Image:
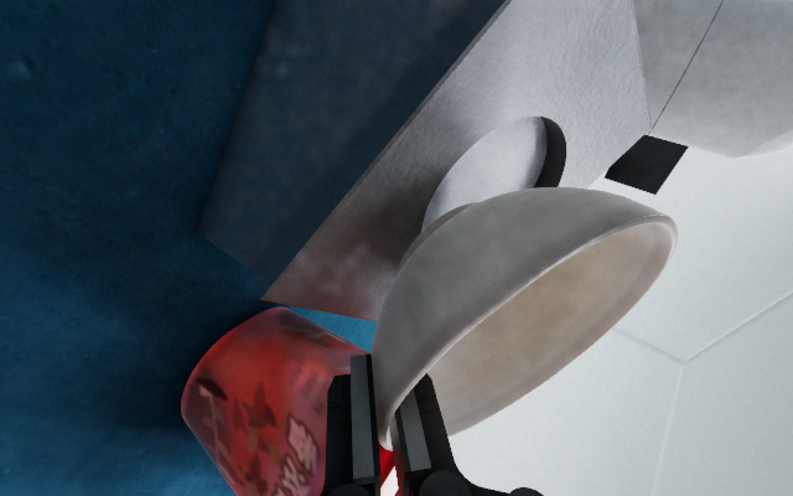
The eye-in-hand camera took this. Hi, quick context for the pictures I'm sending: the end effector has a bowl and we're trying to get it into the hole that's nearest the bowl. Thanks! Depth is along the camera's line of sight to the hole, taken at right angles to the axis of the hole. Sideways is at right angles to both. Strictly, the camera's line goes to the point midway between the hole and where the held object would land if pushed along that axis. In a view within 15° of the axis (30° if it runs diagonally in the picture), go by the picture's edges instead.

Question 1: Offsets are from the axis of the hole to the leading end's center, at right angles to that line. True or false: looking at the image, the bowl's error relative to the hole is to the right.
False

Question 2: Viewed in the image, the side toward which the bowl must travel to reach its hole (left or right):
Right

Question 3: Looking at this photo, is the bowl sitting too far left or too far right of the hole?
It's sitting too far left.
